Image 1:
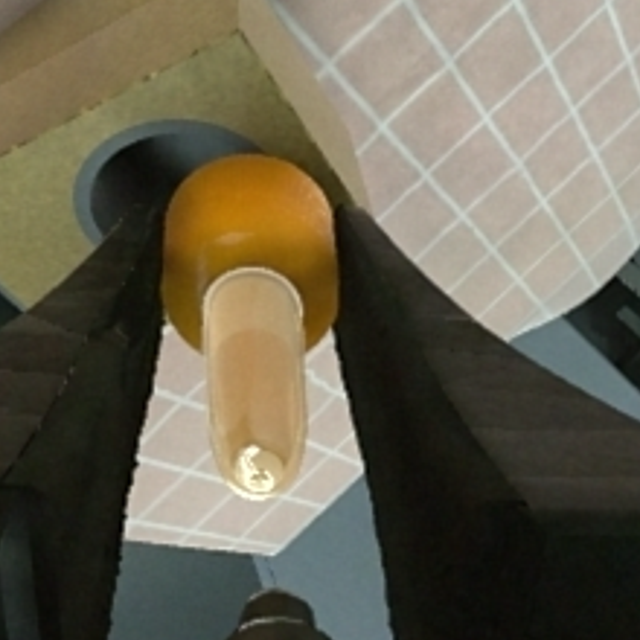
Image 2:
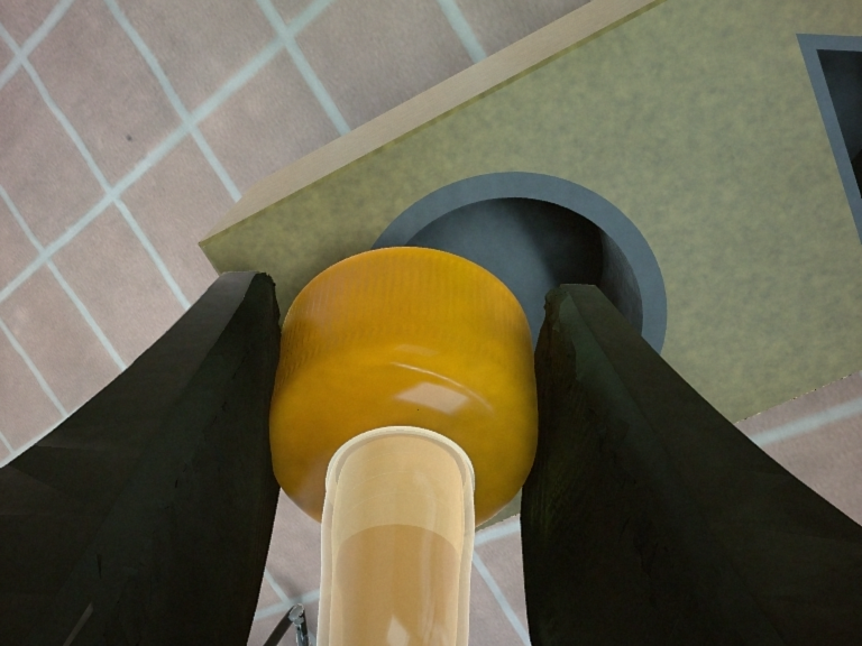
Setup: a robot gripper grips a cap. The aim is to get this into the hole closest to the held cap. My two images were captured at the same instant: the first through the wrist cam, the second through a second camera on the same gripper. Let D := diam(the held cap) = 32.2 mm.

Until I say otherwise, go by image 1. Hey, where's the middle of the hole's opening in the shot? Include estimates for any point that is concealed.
[180, 206]
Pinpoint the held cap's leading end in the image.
[248, 227]
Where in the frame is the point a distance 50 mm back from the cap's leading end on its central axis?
[262, 481]
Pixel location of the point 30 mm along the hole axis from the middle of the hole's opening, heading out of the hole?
[167, 341]
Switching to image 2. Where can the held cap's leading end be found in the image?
[407, 350]
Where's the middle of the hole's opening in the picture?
[507, 330]
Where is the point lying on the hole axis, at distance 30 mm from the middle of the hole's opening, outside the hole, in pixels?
[535, 447]
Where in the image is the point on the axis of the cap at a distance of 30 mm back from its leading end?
[395, 535]
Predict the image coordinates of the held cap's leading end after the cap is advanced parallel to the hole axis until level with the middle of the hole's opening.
[408, 330]
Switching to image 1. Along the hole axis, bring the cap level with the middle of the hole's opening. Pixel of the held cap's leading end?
[247, 203]
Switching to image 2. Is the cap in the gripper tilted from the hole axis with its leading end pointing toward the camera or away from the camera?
toward
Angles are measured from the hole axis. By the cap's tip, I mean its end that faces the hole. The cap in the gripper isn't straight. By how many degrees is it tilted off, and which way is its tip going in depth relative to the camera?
12°, tip toward the camera
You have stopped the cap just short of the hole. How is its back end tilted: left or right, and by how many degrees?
Left, 2°
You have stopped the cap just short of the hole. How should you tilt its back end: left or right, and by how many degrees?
Right, 2°
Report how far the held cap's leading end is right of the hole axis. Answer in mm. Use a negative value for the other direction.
-14
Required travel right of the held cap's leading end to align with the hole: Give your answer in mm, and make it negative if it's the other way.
14
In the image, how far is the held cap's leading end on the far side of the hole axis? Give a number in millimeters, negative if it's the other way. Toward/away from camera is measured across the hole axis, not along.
-1
